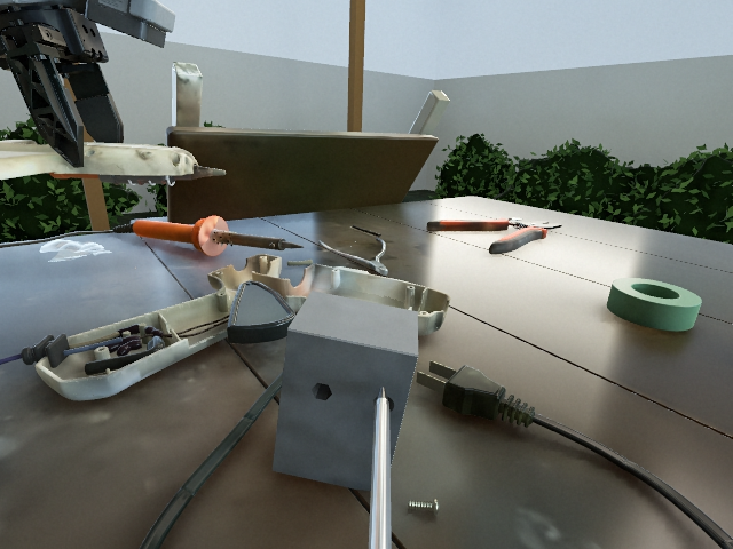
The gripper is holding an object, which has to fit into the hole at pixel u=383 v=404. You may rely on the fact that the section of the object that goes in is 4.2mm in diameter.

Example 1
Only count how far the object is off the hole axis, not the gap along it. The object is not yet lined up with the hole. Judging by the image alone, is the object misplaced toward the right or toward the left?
Toward the left
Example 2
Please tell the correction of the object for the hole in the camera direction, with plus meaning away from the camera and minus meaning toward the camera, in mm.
+8 mm
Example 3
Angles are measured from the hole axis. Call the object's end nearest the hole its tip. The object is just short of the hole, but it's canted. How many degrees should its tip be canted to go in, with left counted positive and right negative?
-3.9°
